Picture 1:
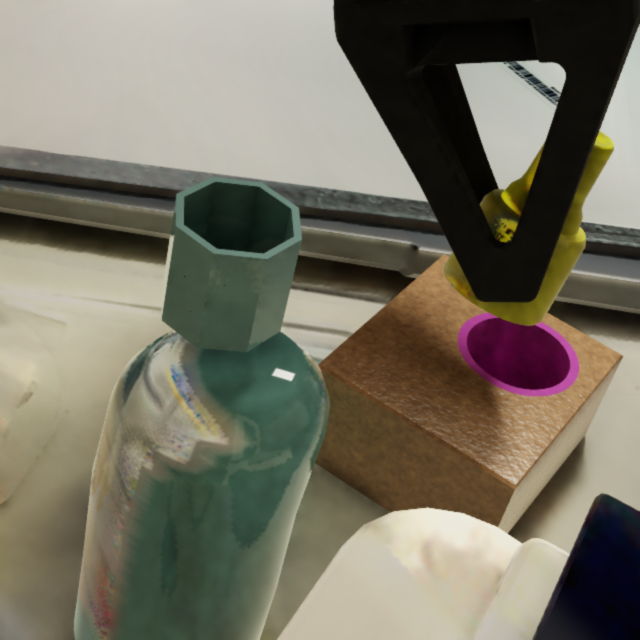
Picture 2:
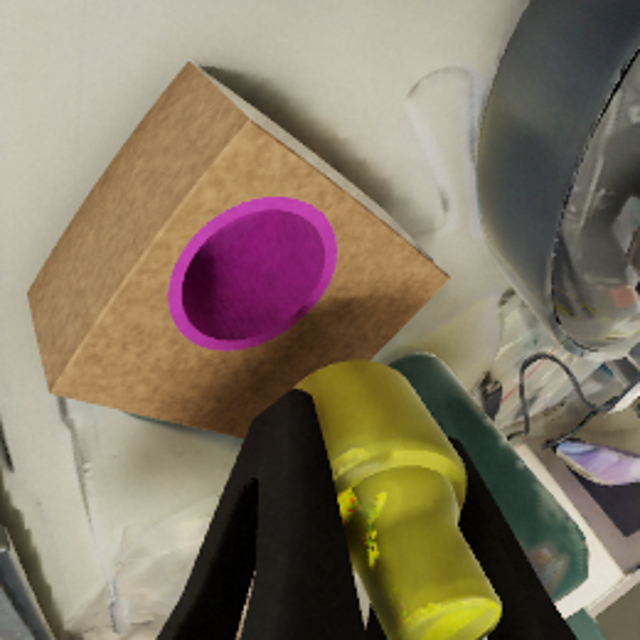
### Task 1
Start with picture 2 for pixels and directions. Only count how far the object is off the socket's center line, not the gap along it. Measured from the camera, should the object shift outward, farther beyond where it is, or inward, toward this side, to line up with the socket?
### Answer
Inward
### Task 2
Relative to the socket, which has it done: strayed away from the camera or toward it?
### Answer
away
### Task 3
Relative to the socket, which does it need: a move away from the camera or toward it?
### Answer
toward
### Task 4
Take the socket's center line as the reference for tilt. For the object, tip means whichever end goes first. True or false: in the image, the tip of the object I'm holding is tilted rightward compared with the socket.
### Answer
True
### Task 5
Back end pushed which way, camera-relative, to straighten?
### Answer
Away from the camera.
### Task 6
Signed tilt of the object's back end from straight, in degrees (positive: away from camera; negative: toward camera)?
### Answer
-21°
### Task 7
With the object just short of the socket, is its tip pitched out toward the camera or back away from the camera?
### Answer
Back away from the camera
